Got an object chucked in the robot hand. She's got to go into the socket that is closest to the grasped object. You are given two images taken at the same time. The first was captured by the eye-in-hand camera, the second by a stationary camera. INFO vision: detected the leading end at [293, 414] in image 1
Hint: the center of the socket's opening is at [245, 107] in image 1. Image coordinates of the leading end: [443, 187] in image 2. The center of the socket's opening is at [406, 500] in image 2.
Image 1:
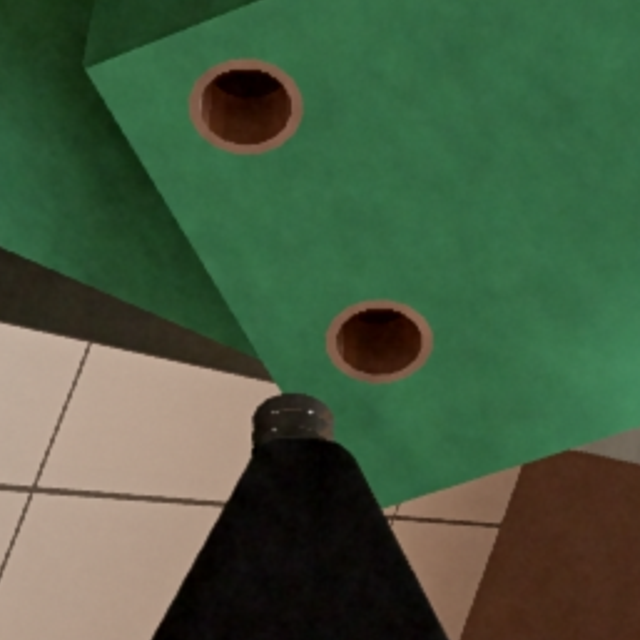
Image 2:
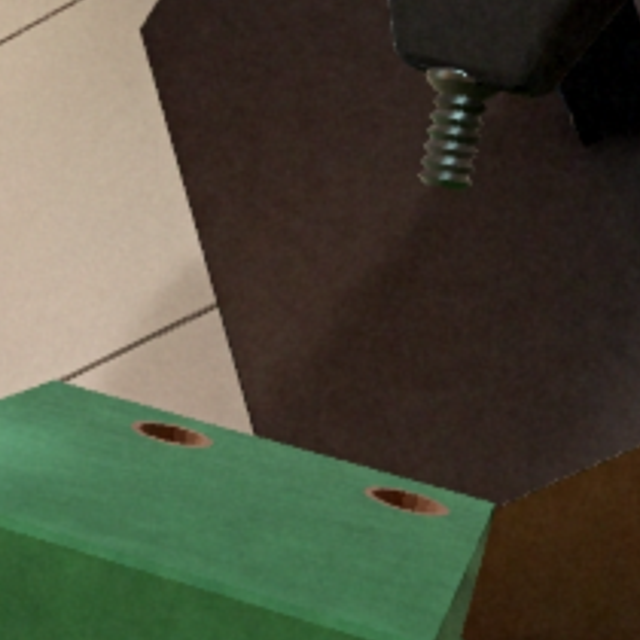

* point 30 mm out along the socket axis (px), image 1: [230, 401]
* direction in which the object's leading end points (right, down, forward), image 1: [0.04, -0.54, 0.84]
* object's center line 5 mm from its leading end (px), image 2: [455, 129]
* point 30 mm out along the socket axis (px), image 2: [489, 180]
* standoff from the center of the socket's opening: 29 mm
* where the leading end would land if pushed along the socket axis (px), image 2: [366, 495]
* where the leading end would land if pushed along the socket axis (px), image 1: [296, 133]
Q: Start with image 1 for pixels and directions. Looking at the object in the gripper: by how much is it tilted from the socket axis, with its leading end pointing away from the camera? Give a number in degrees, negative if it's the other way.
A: -4
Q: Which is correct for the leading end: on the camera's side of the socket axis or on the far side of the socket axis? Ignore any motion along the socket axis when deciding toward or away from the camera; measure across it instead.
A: far side
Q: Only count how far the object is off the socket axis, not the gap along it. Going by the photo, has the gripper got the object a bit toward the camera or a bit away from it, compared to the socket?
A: A bit away from the camera, 2 mm.
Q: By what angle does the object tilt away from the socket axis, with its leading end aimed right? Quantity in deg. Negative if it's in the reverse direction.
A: 0
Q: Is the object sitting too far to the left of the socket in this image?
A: No
